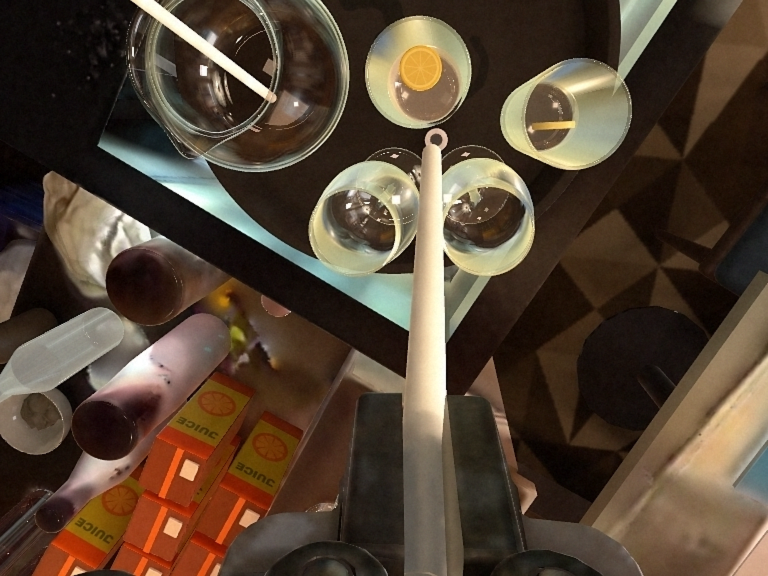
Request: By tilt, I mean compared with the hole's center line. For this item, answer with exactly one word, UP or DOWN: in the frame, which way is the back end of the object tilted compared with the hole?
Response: DOWN
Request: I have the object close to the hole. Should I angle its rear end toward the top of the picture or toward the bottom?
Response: Top
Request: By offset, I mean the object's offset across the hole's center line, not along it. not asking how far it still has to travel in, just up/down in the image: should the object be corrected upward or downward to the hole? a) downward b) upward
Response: b
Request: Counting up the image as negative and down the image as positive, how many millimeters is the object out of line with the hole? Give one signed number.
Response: +1.5 mm
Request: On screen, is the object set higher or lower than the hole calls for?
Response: lower
